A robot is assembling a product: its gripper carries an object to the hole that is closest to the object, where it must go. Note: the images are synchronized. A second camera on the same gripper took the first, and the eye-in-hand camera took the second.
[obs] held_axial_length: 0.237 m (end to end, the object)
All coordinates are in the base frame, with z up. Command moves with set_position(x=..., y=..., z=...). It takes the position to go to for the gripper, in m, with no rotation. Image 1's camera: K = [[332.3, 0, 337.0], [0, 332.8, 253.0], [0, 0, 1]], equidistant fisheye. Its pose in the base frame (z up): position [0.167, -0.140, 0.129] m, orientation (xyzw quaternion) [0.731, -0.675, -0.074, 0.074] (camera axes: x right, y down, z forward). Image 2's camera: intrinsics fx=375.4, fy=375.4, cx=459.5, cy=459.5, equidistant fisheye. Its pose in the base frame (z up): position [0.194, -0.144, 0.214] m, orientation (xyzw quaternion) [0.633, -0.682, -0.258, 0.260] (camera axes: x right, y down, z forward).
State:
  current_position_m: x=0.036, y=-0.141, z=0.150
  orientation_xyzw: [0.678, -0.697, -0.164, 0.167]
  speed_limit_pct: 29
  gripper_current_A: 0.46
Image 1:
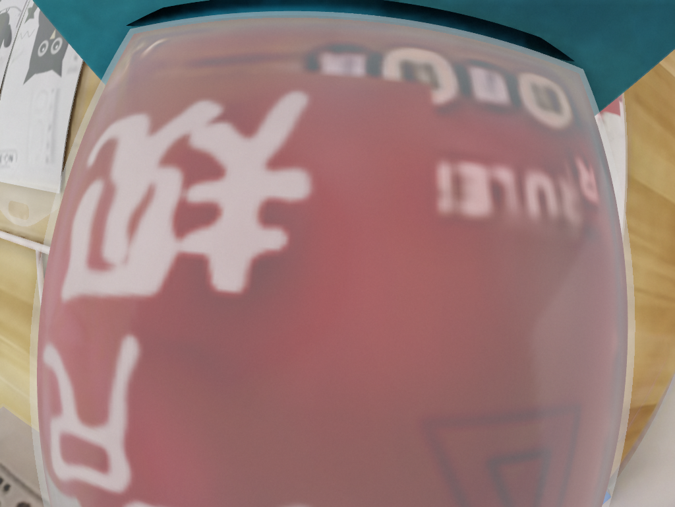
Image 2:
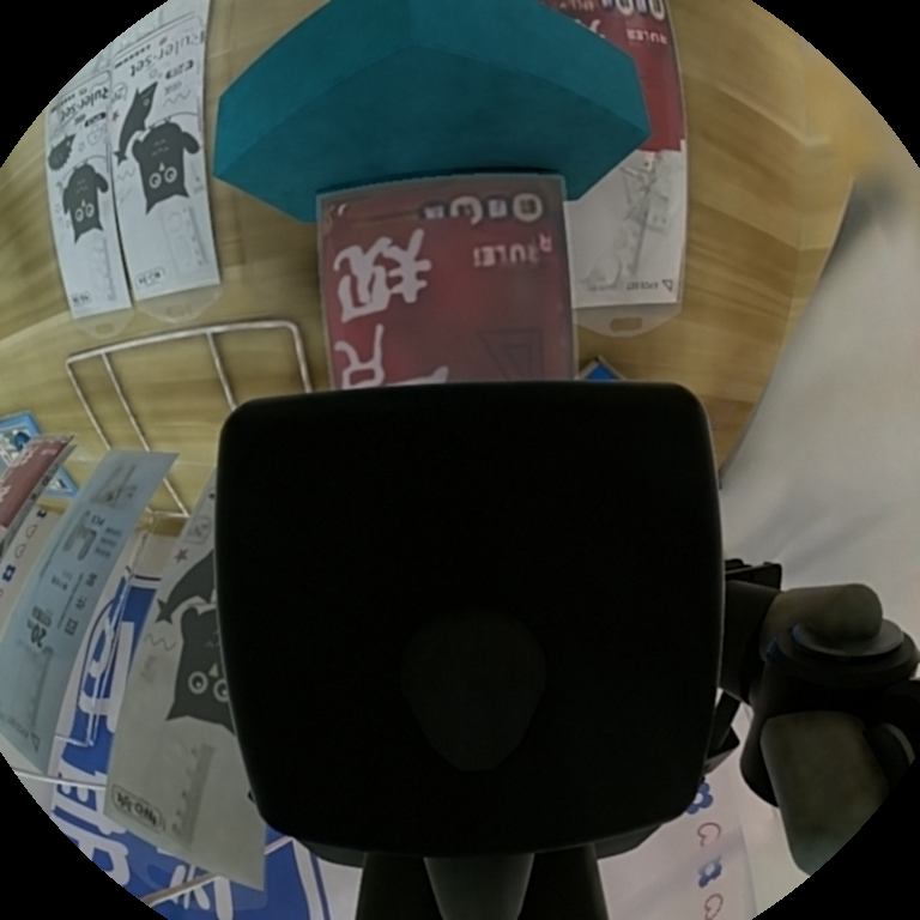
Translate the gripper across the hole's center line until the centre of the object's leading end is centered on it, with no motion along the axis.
set_position(x=0.036, y=-0.139, z=0.150)

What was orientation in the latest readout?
[0.678, -0.697, -0.164, 0.167]
